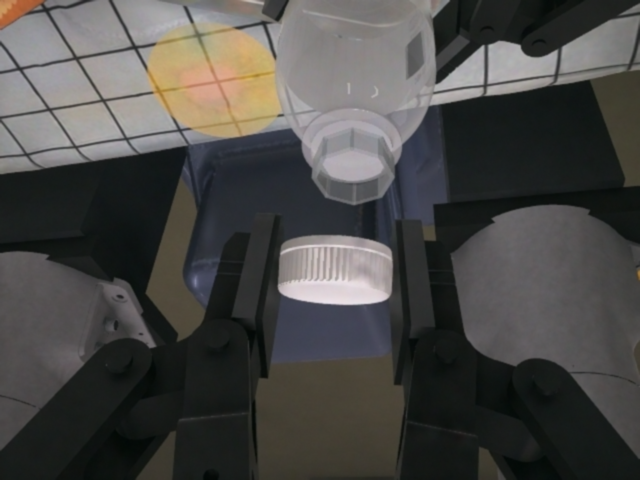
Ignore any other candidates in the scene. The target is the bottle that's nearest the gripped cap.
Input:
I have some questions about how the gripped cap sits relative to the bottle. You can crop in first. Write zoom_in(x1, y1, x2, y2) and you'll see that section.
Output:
zoom_in(220, 100, 460, 340)
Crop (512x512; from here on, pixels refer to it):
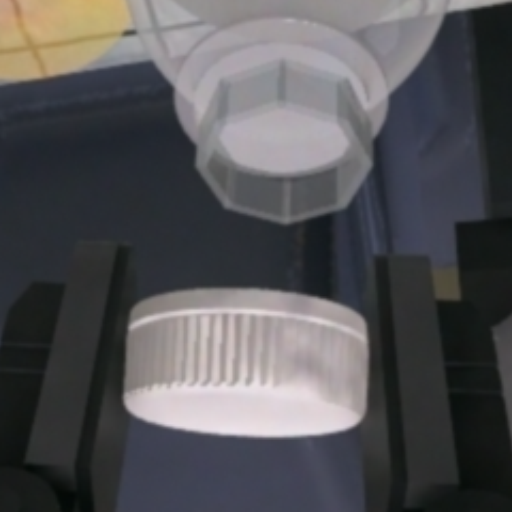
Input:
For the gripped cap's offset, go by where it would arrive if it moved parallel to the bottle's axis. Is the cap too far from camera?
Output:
No
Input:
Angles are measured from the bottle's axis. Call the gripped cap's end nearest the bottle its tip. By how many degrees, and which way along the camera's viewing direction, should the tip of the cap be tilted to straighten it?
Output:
22° away from the camera
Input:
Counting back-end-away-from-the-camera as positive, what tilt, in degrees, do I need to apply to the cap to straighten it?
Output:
-22 degrees
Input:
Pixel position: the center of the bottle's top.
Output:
(284, 165)
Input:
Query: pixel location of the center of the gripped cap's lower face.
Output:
(247, 320)
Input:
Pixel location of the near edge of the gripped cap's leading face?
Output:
(248, 287)
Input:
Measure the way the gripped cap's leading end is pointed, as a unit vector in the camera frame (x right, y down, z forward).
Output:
[0.06, -0.96, 0.27]
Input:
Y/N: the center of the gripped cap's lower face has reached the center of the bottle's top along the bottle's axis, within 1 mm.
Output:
no
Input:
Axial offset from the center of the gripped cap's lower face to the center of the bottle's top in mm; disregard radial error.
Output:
29 mm
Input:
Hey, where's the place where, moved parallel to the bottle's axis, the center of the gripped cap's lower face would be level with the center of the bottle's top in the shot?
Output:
(258, 154)
